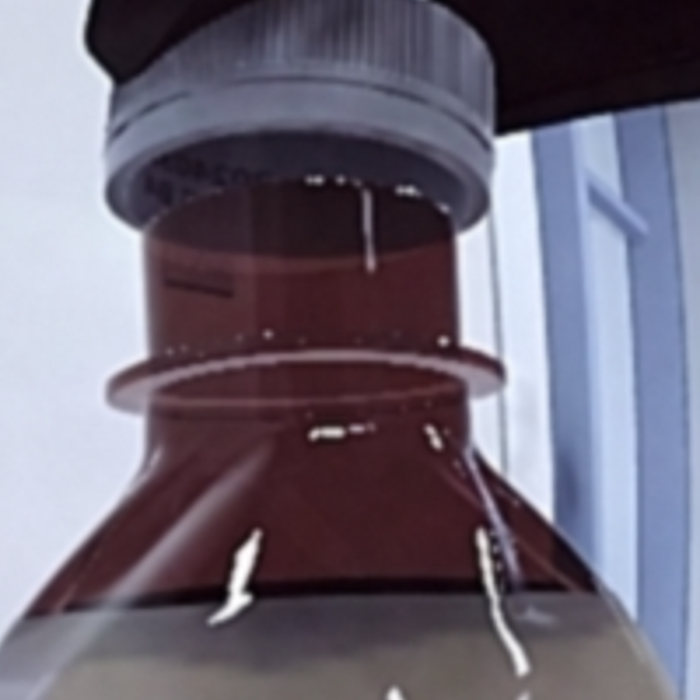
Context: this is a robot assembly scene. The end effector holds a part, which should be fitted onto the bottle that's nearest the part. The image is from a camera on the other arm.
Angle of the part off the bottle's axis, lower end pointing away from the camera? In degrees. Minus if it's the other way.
-2
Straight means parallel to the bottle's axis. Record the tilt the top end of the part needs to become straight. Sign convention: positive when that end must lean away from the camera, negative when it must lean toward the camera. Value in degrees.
-2°
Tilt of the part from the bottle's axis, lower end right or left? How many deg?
4° left
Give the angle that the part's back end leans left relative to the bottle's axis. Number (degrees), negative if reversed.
-4
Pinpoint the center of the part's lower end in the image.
(297, 201)
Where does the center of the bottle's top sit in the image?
(298, 231)
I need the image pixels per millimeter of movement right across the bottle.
12.9
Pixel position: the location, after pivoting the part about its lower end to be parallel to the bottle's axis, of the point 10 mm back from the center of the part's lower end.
(292, 104)
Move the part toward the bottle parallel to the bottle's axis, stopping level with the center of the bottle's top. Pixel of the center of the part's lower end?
(298, 230)
